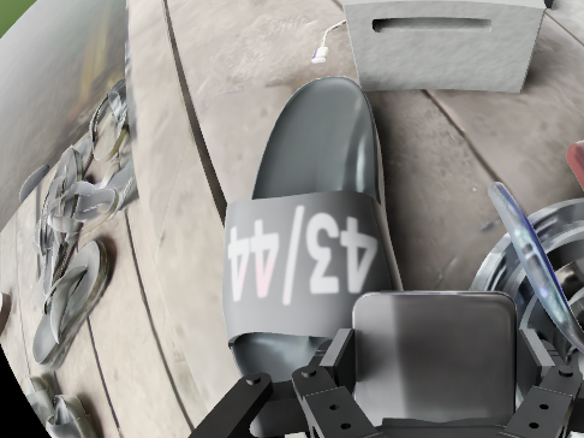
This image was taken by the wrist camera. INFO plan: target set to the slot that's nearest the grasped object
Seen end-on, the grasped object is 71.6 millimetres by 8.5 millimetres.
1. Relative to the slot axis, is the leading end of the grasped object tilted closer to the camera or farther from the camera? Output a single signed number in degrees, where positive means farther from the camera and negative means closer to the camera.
-9
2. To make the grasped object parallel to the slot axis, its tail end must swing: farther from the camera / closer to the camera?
Closer
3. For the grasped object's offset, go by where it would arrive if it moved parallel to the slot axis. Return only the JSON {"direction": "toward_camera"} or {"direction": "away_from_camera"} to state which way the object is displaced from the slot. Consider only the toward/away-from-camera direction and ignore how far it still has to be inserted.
{"direction": "away_from_camera"}
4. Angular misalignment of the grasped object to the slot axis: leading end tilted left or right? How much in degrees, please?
0°
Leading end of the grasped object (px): (434, 290)
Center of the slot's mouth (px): (432, 24)
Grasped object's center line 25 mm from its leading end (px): (434, 348)
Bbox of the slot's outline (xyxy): [372, 17, 493, 32]
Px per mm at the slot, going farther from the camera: 1.2
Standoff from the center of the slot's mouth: 0.1716 m
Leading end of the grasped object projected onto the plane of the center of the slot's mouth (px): (432, 32)
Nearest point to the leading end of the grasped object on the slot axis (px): (434, 286)
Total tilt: 9°
